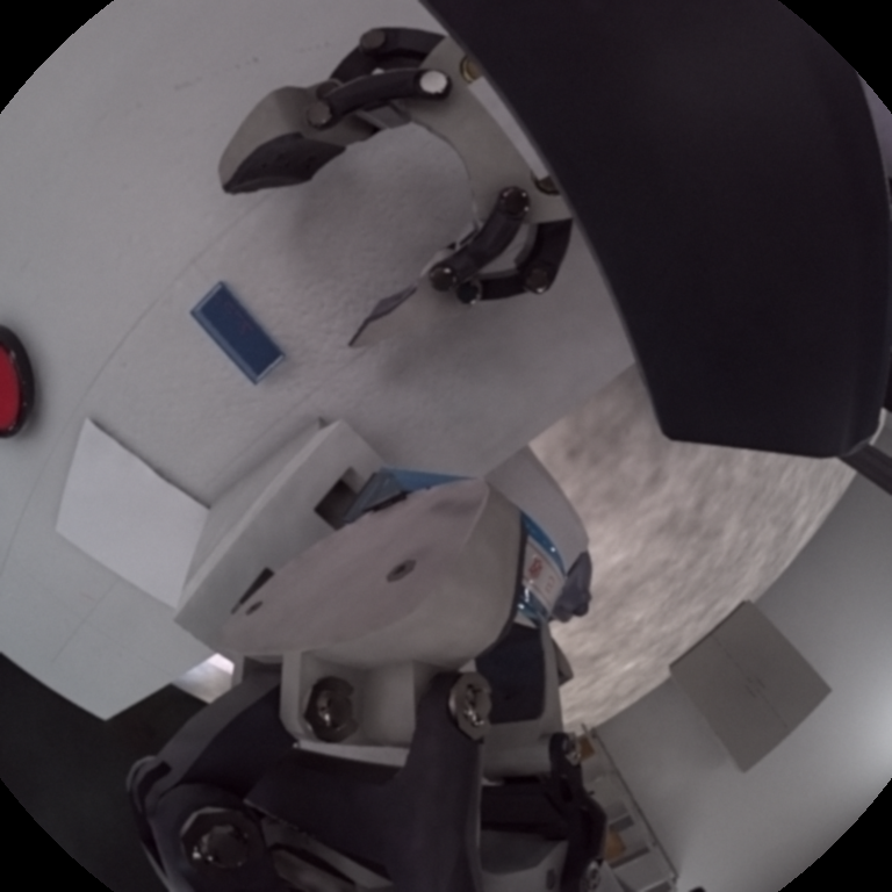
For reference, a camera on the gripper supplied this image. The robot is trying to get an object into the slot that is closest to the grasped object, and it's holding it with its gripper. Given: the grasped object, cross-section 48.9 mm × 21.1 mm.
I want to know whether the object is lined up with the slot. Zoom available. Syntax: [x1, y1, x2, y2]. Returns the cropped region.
[270, 350, 600, 680]
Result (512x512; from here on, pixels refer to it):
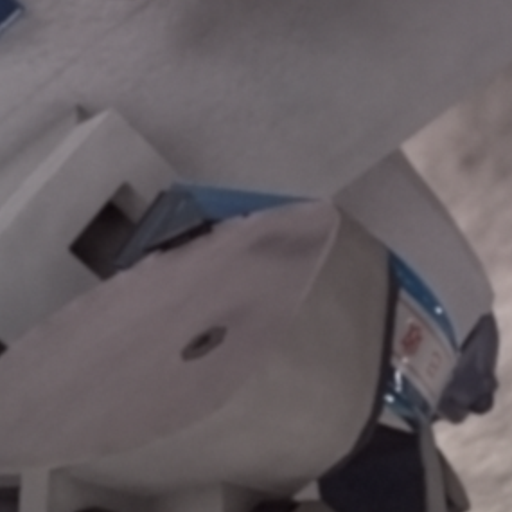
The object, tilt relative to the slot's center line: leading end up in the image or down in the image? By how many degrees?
up, 1°
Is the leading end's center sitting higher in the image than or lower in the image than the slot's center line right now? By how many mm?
higher, 0.6 mm
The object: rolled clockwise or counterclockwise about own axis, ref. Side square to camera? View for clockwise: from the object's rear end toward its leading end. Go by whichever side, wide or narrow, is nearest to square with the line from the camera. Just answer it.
clockwise
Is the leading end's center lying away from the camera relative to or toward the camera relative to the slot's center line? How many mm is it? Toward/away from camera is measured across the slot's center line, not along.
toward, 0.4 mm
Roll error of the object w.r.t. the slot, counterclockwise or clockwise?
counterclockwise
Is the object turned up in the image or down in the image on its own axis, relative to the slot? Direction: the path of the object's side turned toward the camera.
down
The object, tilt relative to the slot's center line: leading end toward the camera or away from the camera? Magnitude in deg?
toward, 4°
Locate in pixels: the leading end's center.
(211, 288)
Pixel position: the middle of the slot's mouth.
(167, 279)
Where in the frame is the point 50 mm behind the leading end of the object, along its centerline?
(382, 332)
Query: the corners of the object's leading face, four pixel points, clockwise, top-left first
(159, 189), (295, 309), (257, 372), (109, 258)
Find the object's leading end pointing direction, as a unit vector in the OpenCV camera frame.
[-0.60, 0.04, 0.80]
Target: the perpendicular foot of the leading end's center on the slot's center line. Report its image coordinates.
(212, 291)
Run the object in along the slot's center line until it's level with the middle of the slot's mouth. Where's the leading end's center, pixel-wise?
(166, 277)
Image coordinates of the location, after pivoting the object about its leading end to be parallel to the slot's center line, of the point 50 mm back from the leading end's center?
(368, 321)
